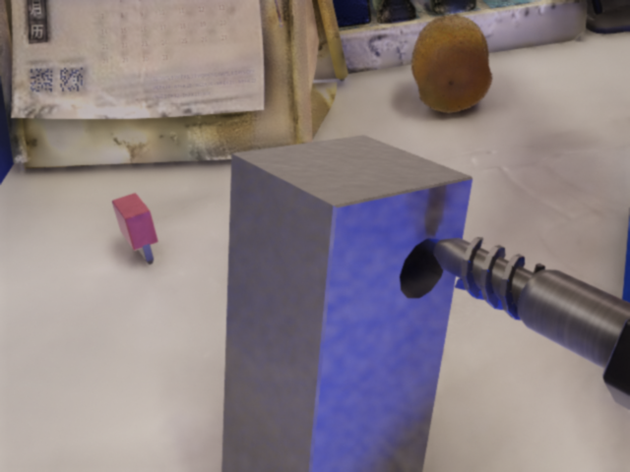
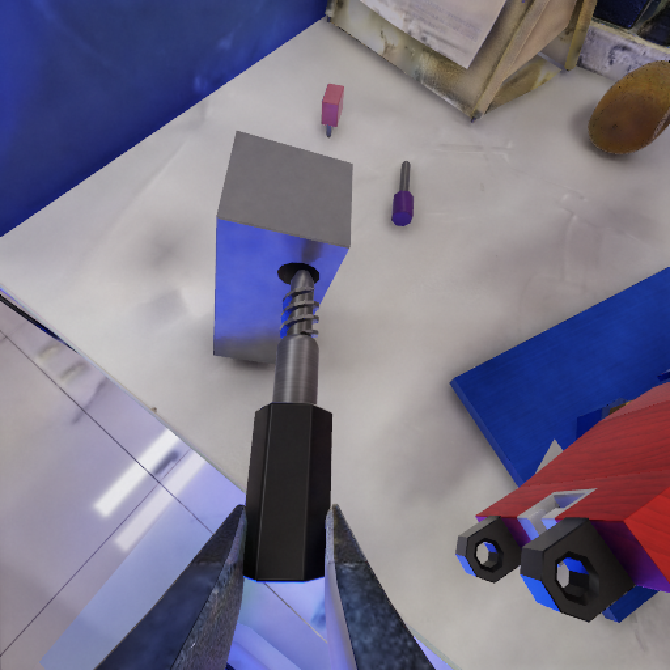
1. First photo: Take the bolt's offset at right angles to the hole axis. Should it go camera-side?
No.
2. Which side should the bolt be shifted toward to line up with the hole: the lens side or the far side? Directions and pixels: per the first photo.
the far side
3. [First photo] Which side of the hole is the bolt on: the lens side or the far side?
the lens side
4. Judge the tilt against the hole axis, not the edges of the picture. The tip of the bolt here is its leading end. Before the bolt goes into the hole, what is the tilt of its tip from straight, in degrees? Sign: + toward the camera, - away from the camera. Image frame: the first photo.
+2°
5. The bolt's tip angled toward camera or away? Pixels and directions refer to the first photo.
toward
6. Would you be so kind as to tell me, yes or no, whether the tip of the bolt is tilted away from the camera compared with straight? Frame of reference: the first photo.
No
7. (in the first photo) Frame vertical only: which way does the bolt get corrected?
Toward the bottom
